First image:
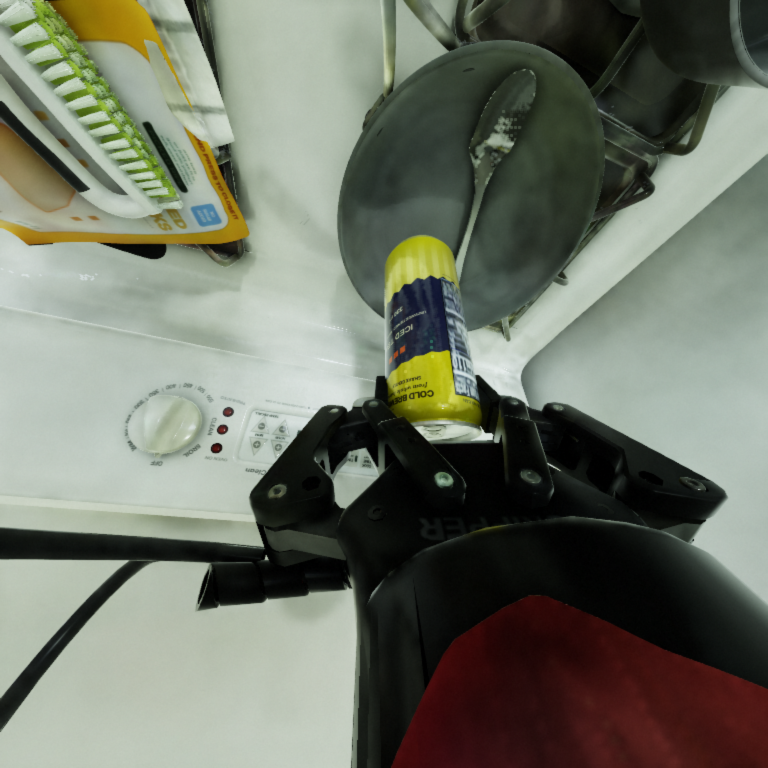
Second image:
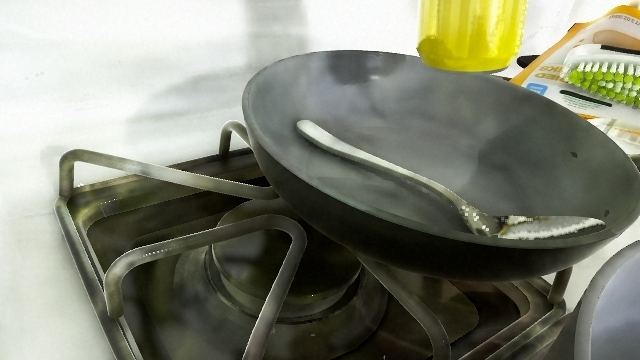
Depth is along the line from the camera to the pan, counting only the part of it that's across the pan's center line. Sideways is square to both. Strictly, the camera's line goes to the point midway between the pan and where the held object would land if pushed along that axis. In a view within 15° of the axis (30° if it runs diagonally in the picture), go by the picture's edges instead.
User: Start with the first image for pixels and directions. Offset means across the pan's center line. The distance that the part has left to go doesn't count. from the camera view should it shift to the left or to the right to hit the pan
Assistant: to the right
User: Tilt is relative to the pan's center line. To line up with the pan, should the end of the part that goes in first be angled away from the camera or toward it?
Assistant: away
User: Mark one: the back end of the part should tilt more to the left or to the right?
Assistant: right
